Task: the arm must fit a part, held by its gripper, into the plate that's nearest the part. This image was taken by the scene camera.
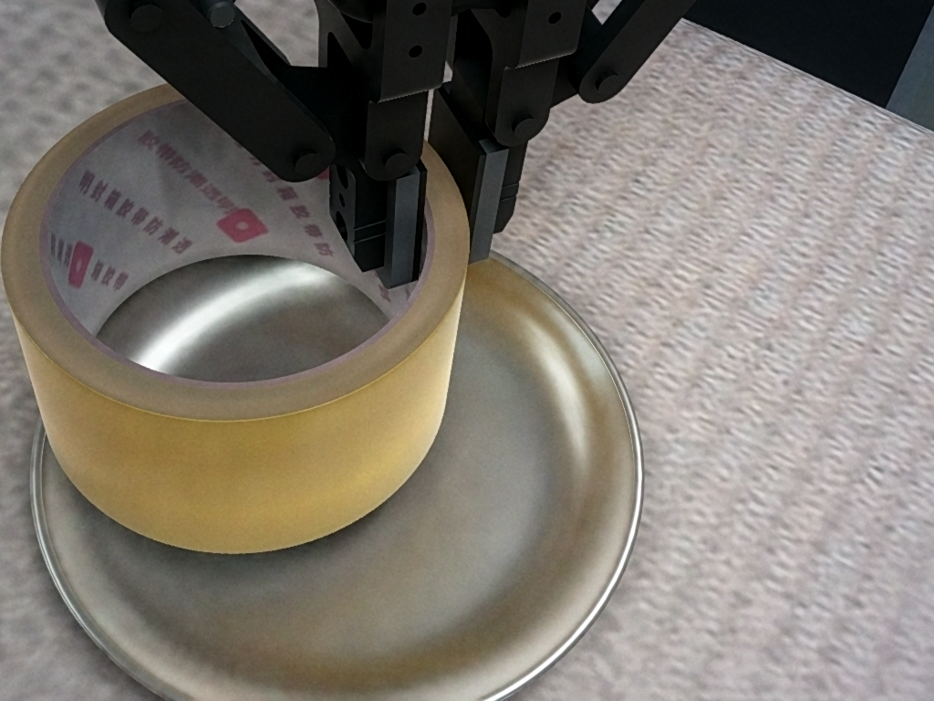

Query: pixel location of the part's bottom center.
(248, 376)
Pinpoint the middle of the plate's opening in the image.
(344, 442)
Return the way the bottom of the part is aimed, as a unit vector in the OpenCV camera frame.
[-0.10, 0.59, 0.80]
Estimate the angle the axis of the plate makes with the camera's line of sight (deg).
31
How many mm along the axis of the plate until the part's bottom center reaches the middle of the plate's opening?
3 mm
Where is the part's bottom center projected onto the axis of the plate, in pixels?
(344, 434)
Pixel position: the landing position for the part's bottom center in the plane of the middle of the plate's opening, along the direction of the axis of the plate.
(249, 384)
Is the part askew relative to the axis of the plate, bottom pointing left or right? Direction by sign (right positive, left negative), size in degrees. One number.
-1
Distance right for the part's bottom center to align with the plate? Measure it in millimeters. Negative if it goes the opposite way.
21
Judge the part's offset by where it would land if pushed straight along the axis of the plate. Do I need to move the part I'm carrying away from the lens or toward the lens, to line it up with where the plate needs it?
I need to move it toward the lens.
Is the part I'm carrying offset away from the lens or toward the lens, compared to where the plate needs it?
It's offset away from the lens.
